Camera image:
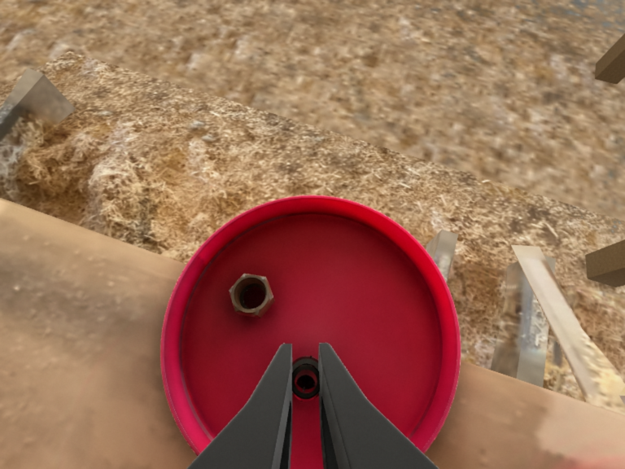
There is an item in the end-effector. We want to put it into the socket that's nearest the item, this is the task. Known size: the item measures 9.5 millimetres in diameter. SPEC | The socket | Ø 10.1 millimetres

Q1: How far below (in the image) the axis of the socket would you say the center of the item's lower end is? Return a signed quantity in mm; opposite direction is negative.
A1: 2
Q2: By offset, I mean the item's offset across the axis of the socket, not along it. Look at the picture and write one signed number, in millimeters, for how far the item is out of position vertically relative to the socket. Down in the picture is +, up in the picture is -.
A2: +2 mm
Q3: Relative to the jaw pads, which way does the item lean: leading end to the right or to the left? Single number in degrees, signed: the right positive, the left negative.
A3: 0
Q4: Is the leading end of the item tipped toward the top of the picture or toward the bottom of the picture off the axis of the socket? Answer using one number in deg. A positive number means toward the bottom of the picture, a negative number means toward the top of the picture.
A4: 8
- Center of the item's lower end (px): (305, 385)
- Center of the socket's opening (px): (306, 378)
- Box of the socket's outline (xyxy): [292, 363, 320, 392]
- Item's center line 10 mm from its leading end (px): (305, 382)
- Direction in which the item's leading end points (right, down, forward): [-0.02, 0.47, 0.88]
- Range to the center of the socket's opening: 13.9 cm
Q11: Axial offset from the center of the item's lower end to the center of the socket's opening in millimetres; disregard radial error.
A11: Can't tell exactly from nearly end-on: about 2 to 17 mm. A side view would settle it.
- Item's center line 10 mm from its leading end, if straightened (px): (305, 387)
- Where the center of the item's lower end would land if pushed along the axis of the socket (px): (306, 383)
